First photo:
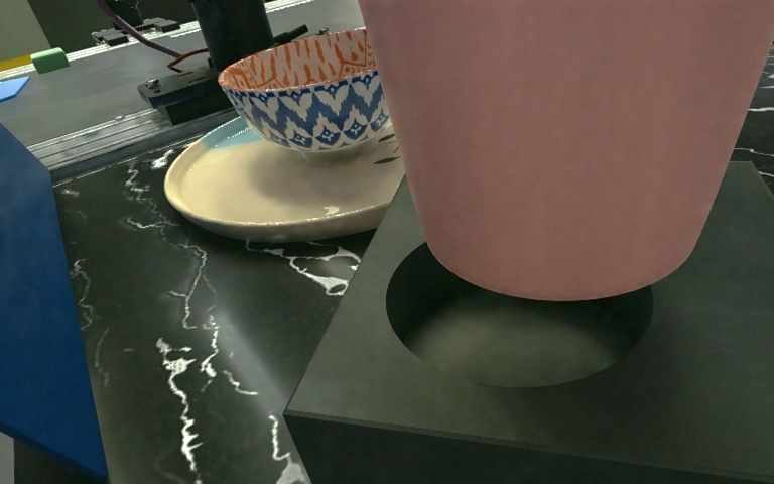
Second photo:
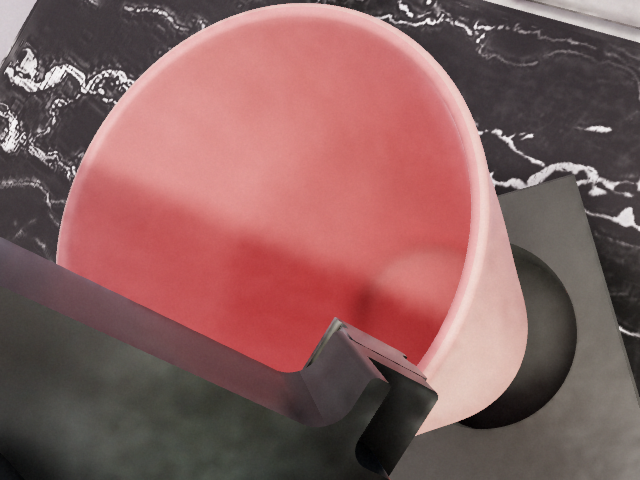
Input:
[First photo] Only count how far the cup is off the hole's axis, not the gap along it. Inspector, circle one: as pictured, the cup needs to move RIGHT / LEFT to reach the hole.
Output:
Left

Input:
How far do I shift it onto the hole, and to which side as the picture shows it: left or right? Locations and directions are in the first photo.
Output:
10 mm to the left

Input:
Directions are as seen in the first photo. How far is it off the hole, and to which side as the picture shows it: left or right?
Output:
10 mm to the right
